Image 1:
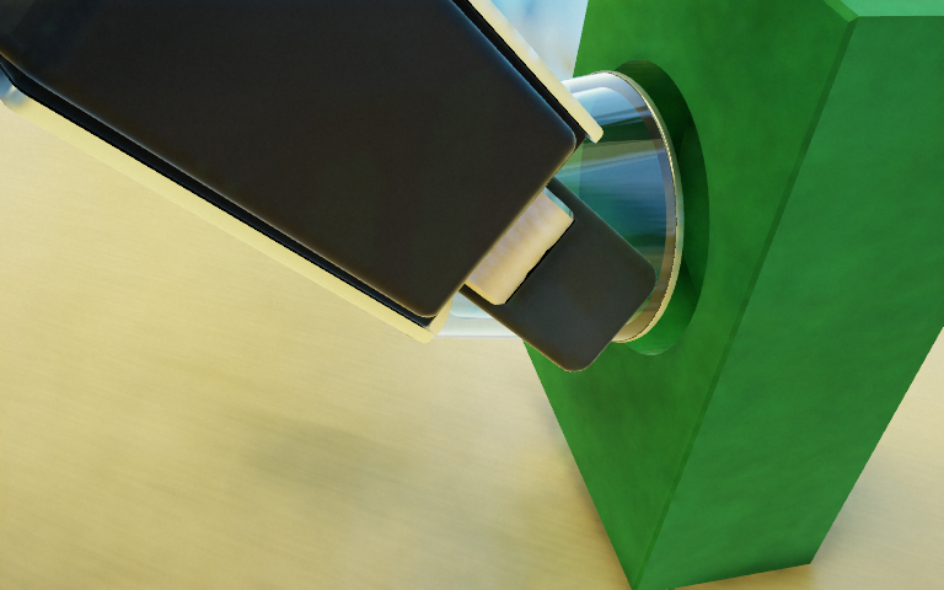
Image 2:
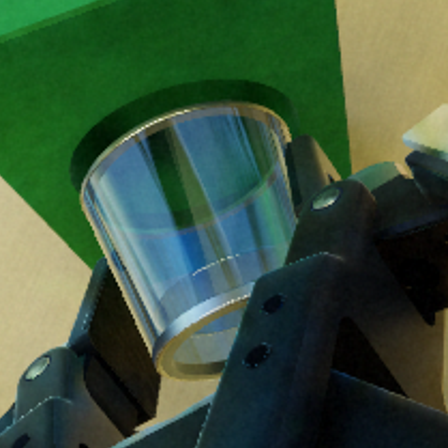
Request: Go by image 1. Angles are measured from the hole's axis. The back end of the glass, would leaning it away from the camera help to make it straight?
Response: Yes

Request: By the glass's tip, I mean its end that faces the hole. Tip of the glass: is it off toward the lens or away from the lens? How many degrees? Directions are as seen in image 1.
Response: Away from the lens, 5°

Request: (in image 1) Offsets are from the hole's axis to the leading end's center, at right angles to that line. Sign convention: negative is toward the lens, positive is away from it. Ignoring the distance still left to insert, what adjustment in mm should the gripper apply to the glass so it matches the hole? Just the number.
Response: -1.0

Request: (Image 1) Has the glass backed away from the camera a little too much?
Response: Yes
